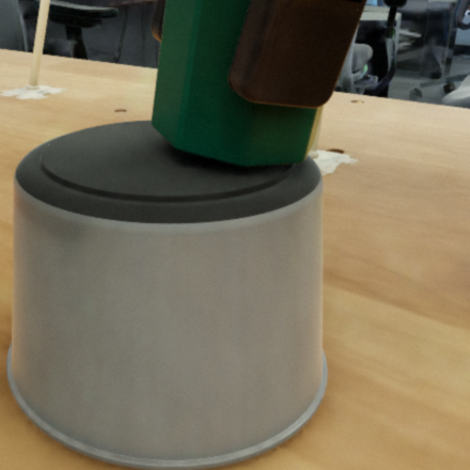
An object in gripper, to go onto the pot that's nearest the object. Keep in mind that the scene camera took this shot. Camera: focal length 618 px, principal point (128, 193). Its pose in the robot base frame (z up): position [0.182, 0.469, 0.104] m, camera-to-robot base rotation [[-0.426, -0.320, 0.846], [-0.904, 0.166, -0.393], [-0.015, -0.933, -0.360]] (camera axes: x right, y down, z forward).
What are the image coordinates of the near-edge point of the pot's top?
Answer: (157, 196)
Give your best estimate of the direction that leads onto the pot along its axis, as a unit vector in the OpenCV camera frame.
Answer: [0.02, 0.93, 0.36]
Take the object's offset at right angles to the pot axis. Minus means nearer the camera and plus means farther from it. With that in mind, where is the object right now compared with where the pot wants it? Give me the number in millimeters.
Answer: +2.3 mm
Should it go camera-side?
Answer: Yes.
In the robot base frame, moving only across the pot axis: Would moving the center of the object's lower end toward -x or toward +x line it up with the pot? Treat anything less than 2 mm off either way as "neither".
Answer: +x
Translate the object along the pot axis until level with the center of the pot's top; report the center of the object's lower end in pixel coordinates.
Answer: (231, 149)
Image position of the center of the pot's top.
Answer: (166, 150)
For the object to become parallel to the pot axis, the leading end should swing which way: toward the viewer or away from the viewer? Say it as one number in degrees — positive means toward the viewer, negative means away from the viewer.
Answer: 4.9
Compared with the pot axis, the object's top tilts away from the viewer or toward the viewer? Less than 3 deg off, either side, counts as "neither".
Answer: toward
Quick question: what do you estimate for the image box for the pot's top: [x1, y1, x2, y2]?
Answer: [39, 119, 296, 196]
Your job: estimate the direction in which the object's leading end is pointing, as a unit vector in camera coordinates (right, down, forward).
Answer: [-0.10, 0.89, 0.45]
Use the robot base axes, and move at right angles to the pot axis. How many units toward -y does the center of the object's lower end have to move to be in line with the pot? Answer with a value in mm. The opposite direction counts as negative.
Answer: -14.8
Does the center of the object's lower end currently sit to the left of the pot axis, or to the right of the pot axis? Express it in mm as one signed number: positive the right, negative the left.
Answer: 15.9
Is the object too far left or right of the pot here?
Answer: right
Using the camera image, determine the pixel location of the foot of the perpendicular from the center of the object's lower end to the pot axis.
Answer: (166, 135)
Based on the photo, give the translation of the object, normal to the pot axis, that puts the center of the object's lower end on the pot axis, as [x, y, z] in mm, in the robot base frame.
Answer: [6.4, 14.8, 0.0]
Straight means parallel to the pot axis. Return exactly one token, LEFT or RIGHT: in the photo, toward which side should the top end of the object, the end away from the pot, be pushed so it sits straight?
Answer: LEFT
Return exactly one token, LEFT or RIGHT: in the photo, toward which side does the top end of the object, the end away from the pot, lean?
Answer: RIGHT
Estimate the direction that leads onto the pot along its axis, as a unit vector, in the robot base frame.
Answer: [0.00, 0.00, -1.00]
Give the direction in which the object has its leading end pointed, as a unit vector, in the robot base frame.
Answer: [0.14, 0.06, -0.99]
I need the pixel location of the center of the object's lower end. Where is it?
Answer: (232, 134)
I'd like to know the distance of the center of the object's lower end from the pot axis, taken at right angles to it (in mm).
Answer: 16.1 mm
